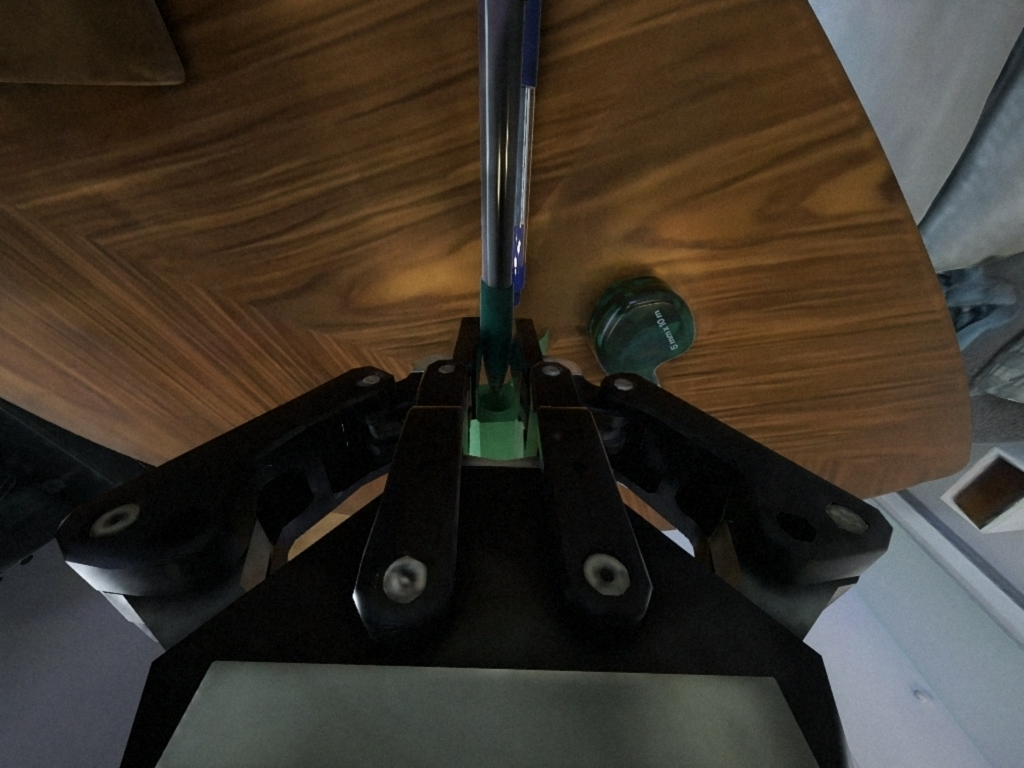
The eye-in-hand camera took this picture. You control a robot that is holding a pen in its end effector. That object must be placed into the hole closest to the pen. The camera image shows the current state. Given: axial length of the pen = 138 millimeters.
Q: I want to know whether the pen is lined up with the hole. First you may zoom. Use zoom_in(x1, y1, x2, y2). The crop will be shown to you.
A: zoom_in(410, 290, 560, 440)
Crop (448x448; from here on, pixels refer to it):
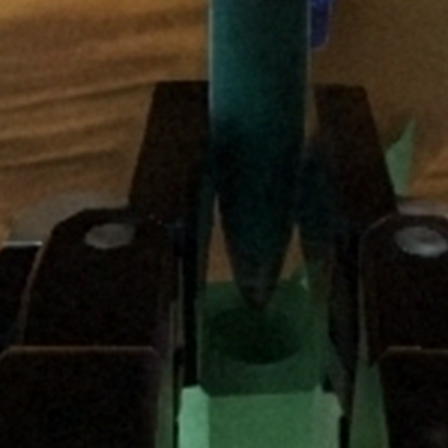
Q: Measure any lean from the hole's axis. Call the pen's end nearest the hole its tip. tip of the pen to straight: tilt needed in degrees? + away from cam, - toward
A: -7°
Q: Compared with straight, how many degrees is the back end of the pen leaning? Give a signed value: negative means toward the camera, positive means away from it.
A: -7°
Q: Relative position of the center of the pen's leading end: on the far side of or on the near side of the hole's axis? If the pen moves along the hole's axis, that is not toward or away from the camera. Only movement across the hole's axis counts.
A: Far side
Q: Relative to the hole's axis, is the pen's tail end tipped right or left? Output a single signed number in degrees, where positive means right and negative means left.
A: +1
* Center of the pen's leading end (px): (255, 304)
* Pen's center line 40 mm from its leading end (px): (261, 66)
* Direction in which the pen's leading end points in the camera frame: [-0.05, 0.69, 0.72]
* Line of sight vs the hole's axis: 48°
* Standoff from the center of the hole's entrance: 1.4 mm
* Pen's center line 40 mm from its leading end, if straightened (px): (256, 43)
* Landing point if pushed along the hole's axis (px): (255, 312)
